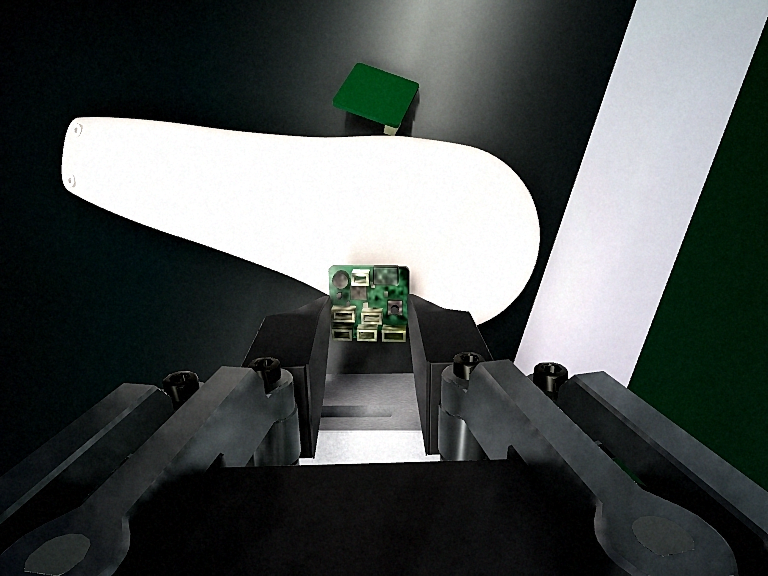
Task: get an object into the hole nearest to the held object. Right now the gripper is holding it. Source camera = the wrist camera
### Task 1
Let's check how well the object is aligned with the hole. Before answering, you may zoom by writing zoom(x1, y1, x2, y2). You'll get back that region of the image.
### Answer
zoom(260, 240, 510, 490)
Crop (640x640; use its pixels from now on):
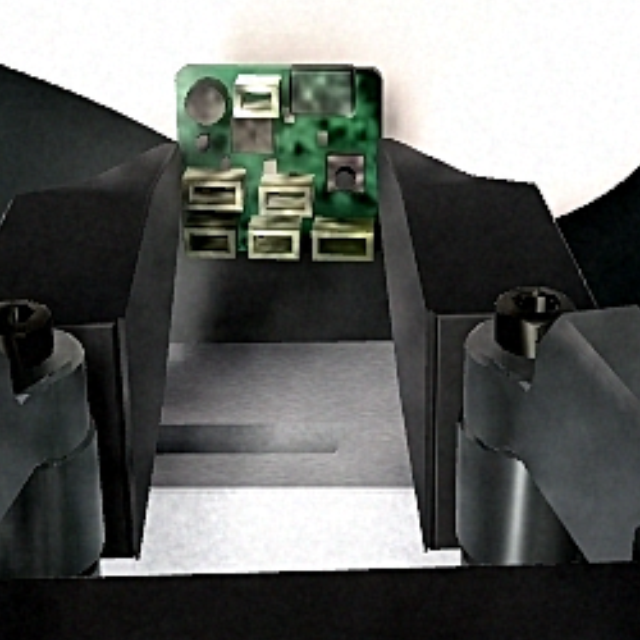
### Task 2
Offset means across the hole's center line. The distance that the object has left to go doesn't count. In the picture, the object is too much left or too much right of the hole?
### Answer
Too much right
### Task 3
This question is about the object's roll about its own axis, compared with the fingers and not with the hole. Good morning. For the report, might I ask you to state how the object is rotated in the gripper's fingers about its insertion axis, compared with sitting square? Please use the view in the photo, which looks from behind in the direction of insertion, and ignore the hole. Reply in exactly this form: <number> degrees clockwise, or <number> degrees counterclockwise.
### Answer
7 degrees clockwise
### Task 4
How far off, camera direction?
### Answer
2.0 mm too far from the camera.
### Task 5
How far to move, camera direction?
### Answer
2.0 mm toward the camera.
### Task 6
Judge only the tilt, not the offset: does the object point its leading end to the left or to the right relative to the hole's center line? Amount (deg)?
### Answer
1° left
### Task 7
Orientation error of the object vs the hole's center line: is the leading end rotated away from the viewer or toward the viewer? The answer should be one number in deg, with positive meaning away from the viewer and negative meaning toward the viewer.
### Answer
12
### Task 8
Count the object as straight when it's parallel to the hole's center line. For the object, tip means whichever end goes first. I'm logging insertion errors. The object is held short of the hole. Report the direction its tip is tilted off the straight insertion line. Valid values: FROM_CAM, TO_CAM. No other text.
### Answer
FROM_CAM
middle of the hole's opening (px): (228, 438)
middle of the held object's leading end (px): (281, 256)
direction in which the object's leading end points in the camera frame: [0.01, 0.94, 0.33]
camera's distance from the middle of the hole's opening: 16.4 cm
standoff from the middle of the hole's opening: 21.4 mm
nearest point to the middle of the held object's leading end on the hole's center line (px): (219, 263)
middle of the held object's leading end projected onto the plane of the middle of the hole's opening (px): (288, 428)
